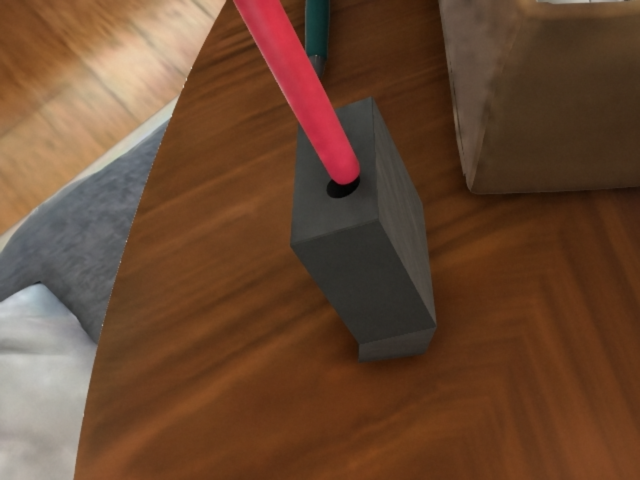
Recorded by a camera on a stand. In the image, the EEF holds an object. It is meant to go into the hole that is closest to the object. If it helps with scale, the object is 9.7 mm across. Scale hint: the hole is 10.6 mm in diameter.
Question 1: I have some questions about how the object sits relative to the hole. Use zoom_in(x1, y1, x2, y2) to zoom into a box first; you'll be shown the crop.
zoom_in(250, 70, 430, 250)
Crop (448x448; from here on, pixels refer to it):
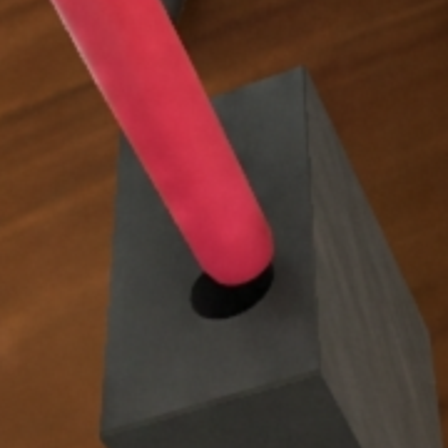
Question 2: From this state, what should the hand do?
Move the object 2.4 mm left. Then guide it straight in.
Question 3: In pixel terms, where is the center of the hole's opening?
[231, 285]
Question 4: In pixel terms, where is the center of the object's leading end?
[244, 265]
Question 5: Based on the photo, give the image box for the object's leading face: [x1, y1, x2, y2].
[212, 240, 277, 291]
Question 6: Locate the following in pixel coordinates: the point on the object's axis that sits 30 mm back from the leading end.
[138, 62]
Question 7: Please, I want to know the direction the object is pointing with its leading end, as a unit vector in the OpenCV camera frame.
[0.39, 0.63, 0.67]
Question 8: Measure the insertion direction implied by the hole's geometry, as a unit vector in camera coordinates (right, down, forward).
[0.41, 0.62, 0.67]
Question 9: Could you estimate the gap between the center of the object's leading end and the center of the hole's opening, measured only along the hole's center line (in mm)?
1.3 mm
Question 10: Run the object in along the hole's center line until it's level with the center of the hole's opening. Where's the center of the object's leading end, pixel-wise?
[249, 273]
